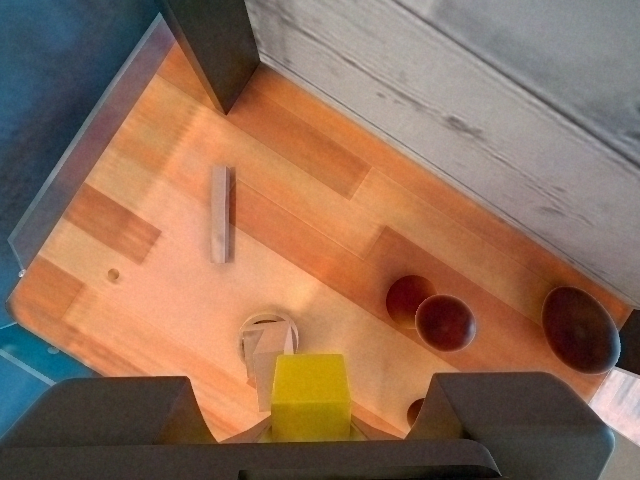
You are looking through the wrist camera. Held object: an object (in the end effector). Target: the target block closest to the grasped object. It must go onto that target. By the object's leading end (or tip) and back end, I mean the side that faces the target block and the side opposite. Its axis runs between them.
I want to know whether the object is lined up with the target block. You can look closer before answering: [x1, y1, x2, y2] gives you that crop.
[200, 260, 420, 480]
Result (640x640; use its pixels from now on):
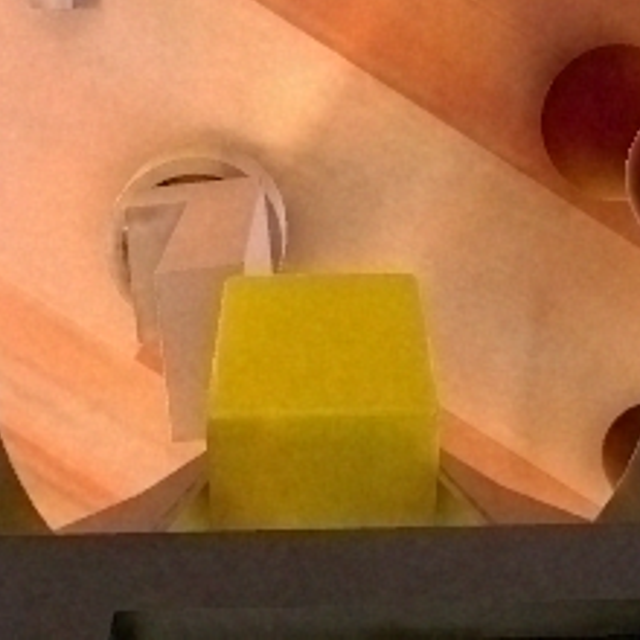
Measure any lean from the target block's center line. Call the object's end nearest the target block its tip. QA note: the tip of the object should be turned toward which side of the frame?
Right
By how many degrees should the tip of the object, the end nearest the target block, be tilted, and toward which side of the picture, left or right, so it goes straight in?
2° to the right
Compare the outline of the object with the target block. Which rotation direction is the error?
Clockwise
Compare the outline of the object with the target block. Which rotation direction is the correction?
Counterclockwise
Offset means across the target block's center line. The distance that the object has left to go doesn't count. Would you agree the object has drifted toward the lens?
No
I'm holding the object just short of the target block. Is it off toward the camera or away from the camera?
It's off away from the camera.
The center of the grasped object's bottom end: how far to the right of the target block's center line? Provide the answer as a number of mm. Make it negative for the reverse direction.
20.6
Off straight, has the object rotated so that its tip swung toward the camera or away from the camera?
Toward the camera
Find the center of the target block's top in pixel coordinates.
x=205, y=353
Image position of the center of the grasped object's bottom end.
x=322, y=432
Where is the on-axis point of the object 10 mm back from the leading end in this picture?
x=322, y=484
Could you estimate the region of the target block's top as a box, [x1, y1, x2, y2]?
[149, 260, 260, 445]
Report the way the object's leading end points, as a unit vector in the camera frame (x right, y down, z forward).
[-0.03, -0.29, 0.96]
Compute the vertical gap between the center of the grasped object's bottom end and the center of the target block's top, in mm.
11.5
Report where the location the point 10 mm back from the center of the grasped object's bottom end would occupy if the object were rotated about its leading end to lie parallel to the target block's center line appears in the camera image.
x=322, y=468
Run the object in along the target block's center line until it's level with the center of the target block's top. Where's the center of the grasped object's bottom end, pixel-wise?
x=322, y=396
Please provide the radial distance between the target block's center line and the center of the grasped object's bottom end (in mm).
21.3
